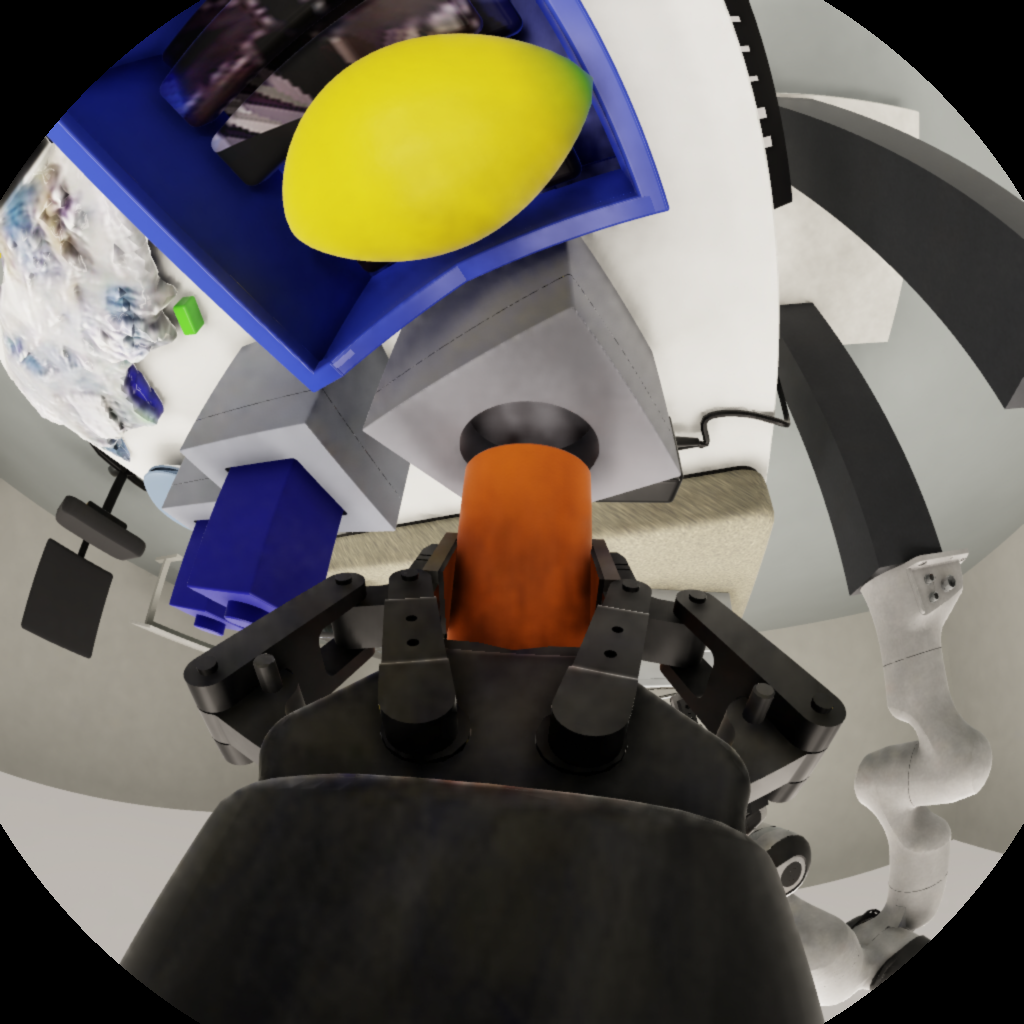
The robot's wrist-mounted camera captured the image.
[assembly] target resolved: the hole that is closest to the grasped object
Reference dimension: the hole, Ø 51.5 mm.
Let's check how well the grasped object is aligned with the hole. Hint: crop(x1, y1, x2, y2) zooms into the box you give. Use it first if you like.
crop(280, 280, 700, 700)
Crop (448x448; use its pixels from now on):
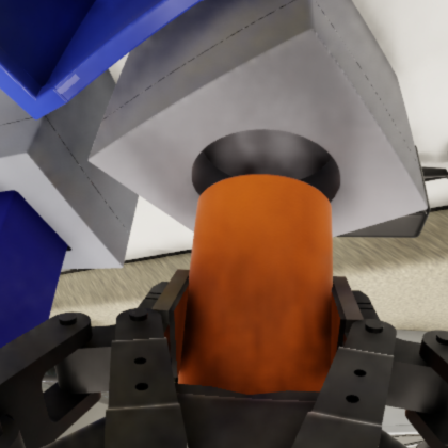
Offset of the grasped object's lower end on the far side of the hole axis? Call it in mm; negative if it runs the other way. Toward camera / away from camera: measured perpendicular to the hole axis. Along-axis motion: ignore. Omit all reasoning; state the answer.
8.4
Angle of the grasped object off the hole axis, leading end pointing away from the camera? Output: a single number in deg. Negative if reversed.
-7
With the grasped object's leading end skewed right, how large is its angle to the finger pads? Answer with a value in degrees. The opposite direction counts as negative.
0
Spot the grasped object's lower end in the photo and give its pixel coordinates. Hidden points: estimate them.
(264,209)
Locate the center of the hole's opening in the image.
(265,182)
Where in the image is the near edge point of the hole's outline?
(268,130)
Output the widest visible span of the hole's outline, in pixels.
149 px
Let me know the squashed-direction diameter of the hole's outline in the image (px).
92 px
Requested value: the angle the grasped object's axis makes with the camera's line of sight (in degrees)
62°
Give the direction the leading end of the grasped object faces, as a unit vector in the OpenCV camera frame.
[0.06, -0.92, 0.39]
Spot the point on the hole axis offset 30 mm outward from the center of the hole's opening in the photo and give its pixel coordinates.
(262,257)
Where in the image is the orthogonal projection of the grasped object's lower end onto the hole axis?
(265,195)
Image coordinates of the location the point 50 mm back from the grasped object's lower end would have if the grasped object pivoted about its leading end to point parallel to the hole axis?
(257,343)
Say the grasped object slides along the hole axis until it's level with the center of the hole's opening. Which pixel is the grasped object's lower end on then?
(265,196)
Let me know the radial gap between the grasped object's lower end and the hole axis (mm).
8.4 mm
